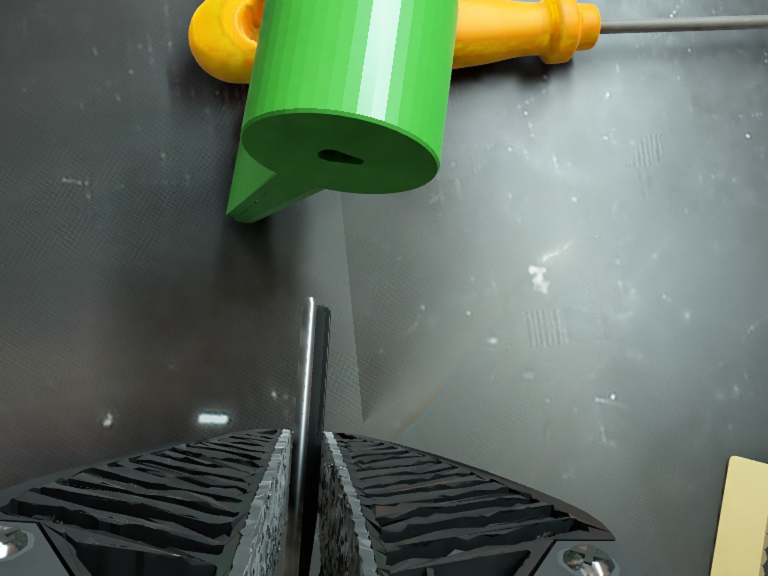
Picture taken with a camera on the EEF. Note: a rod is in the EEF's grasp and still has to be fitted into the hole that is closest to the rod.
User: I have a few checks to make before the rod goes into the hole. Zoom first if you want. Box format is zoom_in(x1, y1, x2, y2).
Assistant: zoom_in(140, 70, 550, 480)
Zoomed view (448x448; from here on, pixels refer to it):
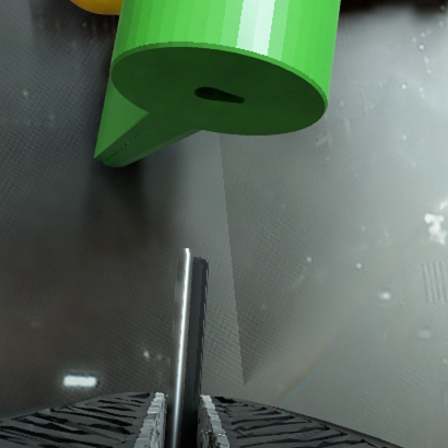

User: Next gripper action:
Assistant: Tilt the rod's tail end 4.6 degrees left, pivoting on its leading end. Shift the rod 1.6 mm towards the camera. Then slide it straight in.

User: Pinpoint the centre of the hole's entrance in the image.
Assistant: [218, 96]

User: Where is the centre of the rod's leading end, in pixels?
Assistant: [193, 250]

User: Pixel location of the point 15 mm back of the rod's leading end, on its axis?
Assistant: [187, 345]

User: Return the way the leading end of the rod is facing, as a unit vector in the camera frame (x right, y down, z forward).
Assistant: [0.05, -0.98, 0.21]

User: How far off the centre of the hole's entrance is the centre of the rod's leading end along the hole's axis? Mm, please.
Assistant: 25.5 mm

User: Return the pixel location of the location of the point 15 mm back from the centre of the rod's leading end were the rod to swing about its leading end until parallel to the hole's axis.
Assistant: [179, 344]

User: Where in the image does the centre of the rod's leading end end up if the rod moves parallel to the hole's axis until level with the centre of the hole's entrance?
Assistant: [217, 100]

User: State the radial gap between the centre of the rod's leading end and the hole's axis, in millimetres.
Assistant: 1.6
